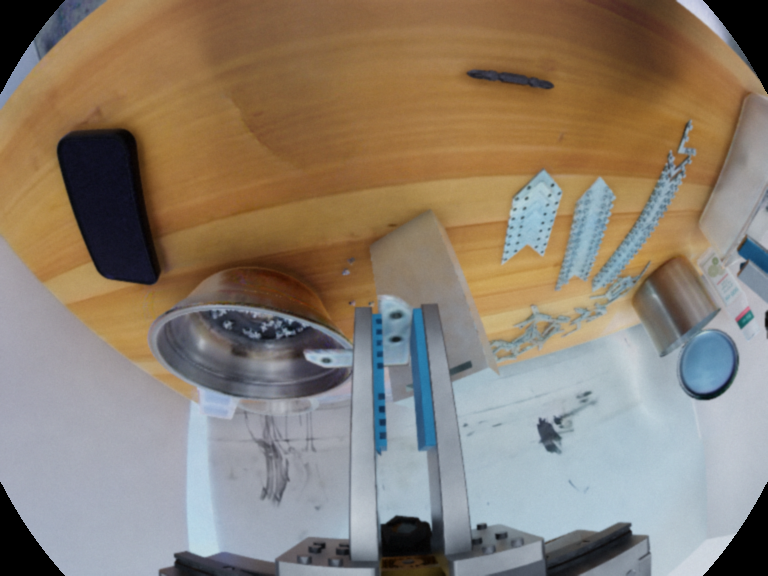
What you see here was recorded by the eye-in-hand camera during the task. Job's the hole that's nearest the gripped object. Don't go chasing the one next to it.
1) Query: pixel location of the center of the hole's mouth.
(437, 377)
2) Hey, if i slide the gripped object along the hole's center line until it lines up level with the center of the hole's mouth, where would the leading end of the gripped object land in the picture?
(440, 379)
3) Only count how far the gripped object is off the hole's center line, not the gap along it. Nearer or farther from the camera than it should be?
nearer
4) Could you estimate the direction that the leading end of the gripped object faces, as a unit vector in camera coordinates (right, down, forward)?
[0.72, 0.47, 0.52]
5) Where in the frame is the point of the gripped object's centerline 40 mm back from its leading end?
(338, 329)
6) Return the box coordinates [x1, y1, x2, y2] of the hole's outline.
[405, 360, 472, 392]
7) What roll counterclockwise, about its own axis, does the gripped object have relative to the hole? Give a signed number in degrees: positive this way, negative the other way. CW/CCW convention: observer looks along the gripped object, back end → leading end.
-1
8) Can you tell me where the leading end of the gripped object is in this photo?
(409, 364)
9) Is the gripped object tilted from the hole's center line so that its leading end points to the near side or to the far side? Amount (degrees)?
near side, 13°
